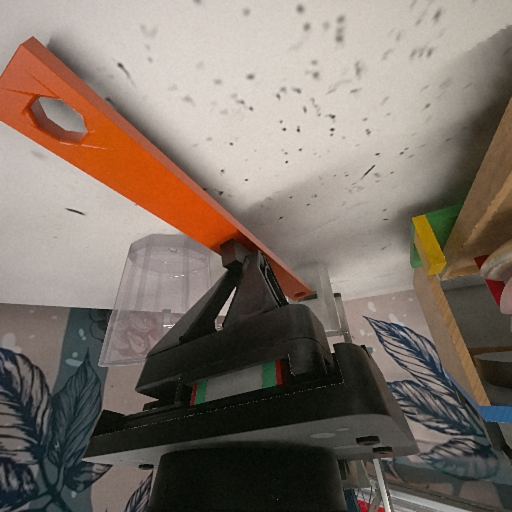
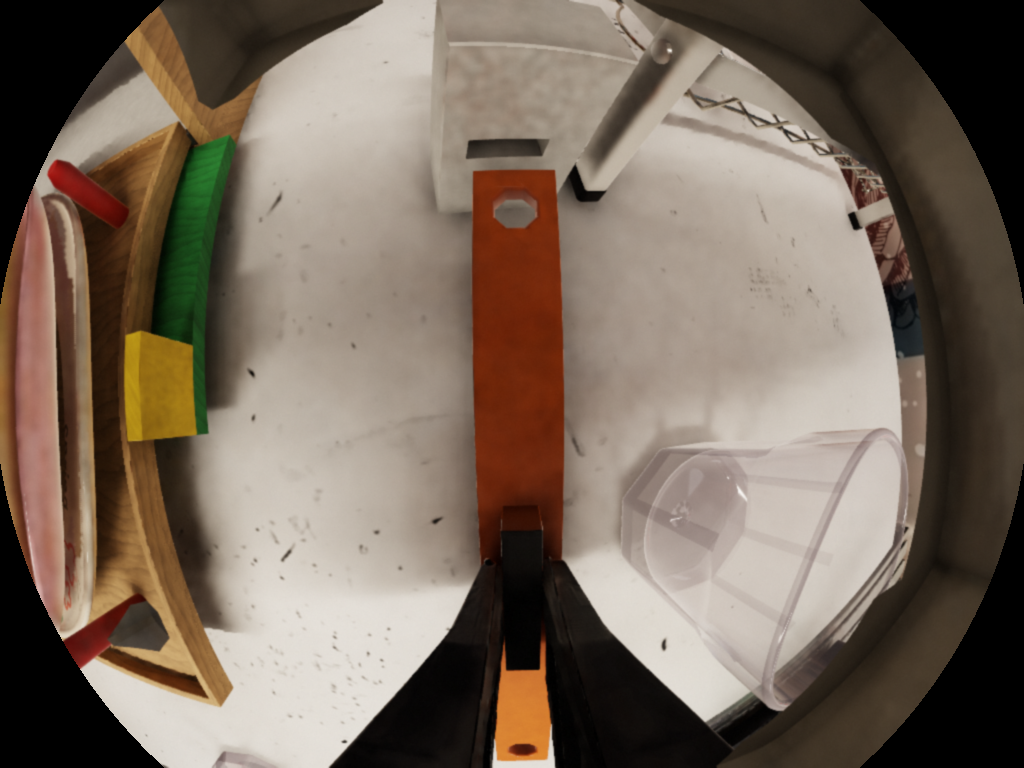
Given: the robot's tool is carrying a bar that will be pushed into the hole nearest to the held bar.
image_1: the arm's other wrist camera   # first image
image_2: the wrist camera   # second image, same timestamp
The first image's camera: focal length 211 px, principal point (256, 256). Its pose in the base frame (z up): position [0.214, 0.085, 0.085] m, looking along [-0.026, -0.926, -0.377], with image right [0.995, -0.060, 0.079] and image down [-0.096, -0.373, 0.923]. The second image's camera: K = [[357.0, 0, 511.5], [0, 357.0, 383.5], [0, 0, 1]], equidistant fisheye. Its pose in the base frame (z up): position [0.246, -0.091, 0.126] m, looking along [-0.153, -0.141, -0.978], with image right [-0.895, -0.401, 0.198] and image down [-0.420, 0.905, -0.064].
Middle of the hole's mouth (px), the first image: (307, 296)
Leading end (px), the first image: (302, 294)
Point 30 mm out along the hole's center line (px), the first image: (294, 293)
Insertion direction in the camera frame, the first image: [0.63, 0.25, 0.74]
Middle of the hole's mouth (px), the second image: (507, 148)
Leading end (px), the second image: (514, 175)
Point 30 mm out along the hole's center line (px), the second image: (528, 228)
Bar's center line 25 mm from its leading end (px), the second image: (515, 250)
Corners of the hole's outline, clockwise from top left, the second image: (468, 140), (550, 139), (542, 156), (465, 159)
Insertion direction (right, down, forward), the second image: [-0.19, -0.98, 0.03]
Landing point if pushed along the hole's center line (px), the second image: (507, 151)
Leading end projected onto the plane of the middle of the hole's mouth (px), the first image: (306, 295)

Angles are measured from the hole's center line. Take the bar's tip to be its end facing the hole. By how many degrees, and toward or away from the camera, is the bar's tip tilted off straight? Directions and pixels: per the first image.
6 degrees, away from the camera.

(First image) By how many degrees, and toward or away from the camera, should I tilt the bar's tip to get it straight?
6 degrees, toward the camera.

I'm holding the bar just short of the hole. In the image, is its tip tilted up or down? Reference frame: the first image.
Down

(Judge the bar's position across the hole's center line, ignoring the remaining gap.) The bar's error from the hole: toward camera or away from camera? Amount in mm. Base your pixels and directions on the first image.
Away from camera, 1.0 mm.

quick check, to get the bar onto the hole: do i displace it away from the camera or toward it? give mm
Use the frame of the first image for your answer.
toward the camera, 1.0 mm

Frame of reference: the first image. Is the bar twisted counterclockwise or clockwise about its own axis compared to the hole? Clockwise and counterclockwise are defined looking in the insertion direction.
Counterclockwise

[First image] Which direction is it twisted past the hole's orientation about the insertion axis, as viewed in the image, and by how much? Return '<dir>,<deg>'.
counterclockwise,12
